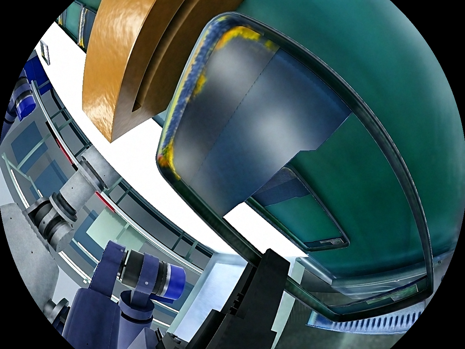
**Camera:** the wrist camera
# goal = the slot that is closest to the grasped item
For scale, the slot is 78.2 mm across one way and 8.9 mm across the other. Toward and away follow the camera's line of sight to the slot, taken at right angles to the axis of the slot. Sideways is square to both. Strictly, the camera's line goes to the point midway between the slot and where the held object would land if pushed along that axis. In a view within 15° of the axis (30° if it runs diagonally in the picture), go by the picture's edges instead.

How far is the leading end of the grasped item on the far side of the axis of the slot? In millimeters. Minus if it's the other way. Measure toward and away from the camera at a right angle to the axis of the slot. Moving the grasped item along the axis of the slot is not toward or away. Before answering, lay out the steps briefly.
Leading end at [176, 102], slot at [156, 58]
Gap along the axis ≈ 32.4 mm
Pushed straight in, it lands at [130, 61]
Its miss has a component of 17.6 px towards the camera
Scale that way ≈ 1.12 px/mm
Offset = 17.6 / 1.12 = 15.7 mm
Answer: -15.7

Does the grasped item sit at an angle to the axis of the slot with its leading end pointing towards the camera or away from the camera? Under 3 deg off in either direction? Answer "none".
Away

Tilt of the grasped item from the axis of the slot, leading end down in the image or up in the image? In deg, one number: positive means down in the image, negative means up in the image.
+1
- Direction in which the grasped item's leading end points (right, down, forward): [-0.71, -0.70, 0.07]
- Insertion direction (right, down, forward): [-0.72, -0.66, -0.22]
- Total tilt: 17 deg
